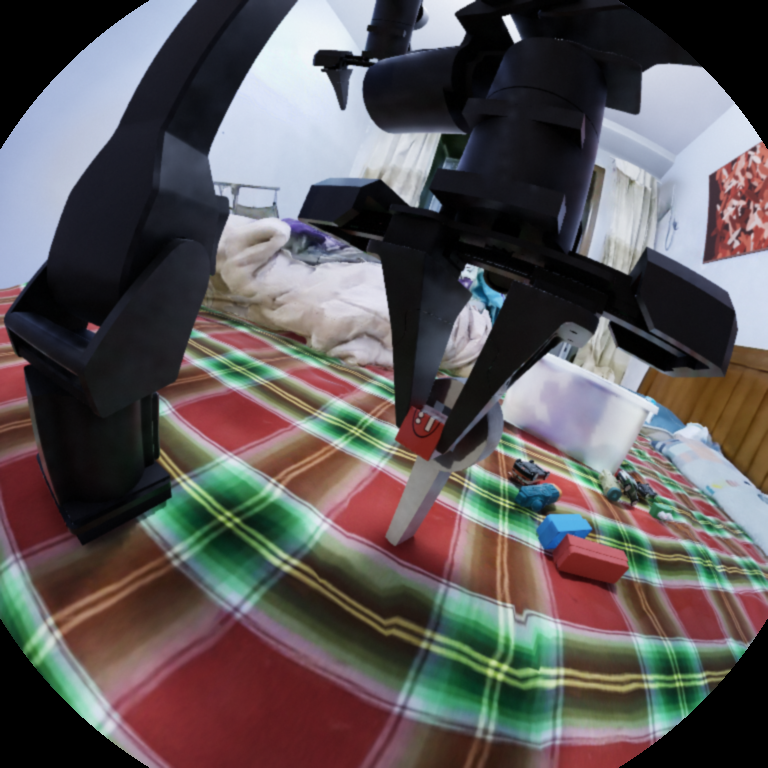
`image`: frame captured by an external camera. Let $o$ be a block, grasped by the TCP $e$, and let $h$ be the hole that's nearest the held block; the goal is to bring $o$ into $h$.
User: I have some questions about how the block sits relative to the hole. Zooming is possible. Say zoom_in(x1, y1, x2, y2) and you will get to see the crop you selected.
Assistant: zoom_in(390, 370, 510, 490)
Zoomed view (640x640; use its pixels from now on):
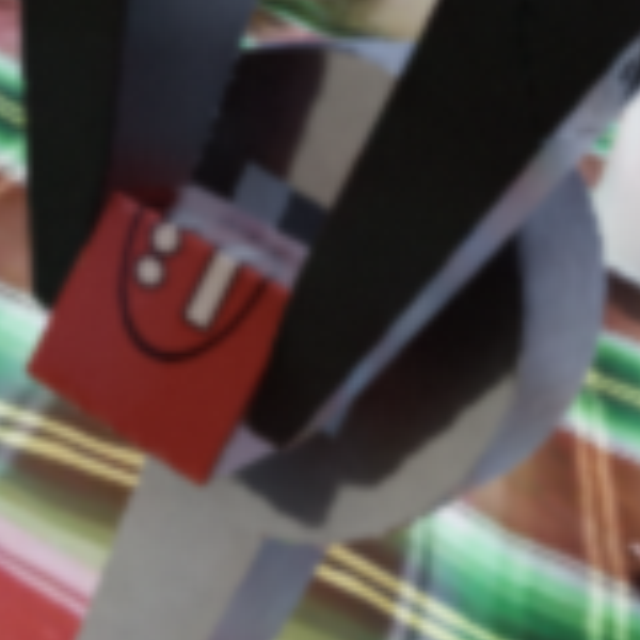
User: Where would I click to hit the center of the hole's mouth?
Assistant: (291, 298)
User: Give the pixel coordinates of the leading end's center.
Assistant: (235, 317)
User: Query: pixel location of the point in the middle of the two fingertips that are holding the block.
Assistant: (153, 363)
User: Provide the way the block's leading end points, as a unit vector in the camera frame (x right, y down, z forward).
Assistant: [0.50, 0.04, 0.87]
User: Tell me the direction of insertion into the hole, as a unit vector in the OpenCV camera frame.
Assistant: [0.67, -0.02, 0.75]
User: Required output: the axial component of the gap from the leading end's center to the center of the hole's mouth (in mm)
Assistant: 5
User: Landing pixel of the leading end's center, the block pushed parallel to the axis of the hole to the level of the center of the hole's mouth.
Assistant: (264, 309)
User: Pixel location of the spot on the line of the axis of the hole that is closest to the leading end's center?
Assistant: (262, 305)
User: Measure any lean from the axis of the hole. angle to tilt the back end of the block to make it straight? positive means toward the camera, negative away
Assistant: -12.2°
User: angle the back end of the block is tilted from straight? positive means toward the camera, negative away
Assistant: +12.2°
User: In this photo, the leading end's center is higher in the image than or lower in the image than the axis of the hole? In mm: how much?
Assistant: 0 mm
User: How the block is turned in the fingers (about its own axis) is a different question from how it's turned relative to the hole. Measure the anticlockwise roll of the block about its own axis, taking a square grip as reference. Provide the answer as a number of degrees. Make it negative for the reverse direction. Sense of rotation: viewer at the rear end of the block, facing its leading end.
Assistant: -0.6
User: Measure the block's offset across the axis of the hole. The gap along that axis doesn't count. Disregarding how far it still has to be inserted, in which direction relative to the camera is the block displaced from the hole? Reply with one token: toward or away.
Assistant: away
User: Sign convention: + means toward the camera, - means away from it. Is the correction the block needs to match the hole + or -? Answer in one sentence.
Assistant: The correction is +.
